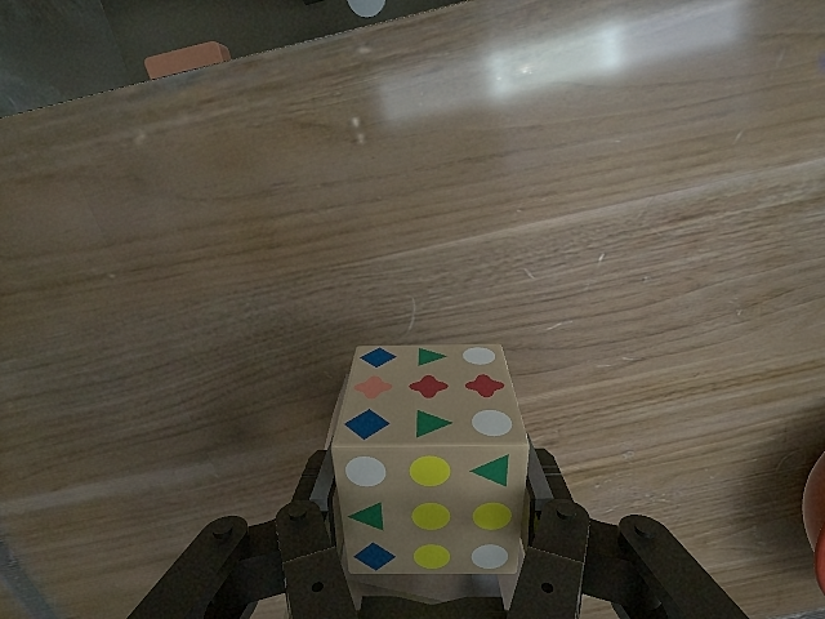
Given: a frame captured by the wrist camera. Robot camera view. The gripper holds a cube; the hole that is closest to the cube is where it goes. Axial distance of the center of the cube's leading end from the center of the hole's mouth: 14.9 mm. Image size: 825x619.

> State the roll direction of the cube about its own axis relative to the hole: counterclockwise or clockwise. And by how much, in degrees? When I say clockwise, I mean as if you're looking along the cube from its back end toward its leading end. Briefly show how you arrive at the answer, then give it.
Across its leading end, its midline runs from [359, 506] to [504, 506]
Matched to the hole, that would run from [358, 508] to [504, 504]
So it's rolled about 2° clockwise
So: Clockwise, 2°

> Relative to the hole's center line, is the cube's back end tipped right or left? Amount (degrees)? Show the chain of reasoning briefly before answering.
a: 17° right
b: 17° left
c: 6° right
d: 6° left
Leading end at [431, 506]
50 mm back along its center line: [429, 402]
If it were straight, that would be at [478, 400]
The difference has a component of 43.4 px left
At about 2.92 px/mm, that's 43.4 / 2.92 = 14.9 mm
Its back end leans asin(14.9 / 50) = 17° that way, so its leading end points right
So: b

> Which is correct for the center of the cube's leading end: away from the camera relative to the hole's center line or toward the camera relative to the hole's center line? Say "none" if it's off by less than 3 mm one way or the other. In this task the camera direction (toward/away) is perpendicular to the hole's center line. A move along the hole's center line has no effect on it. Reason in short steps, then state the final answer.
Leading end at [431, 506], hole at [421, 527]
Gap along the axis ≈ 14.9 mm
Pushed straight in, it lands at [418, 534]
Its miss has a component of 7.5 px toward the camera
Scale that way ≈ 1.81 px/mm
Offset = 7.5 / 1.81 = 4.1 mm
So: Toward

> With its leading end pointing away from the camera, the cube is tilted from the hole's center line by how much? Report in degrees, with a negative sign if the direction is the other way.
13

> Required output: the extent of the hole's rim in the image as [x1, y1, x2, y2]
[339, 459, 505, 614]

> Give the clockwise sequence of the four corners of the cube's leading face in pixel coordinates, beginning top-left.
[367, 454], [494, 453], [517, 575], [348, 575]

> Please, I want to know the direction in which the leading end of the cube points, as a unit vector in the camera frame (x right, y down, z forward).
[0.03, 0.90, 0.44]

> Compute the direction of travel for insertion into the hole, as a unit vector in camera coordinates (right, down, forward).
[-0.32, 0.89, 0.33]

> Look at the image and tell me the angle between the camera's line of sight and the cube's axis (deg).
41°

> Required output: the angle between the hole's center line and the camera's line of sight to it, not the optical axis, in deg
48°
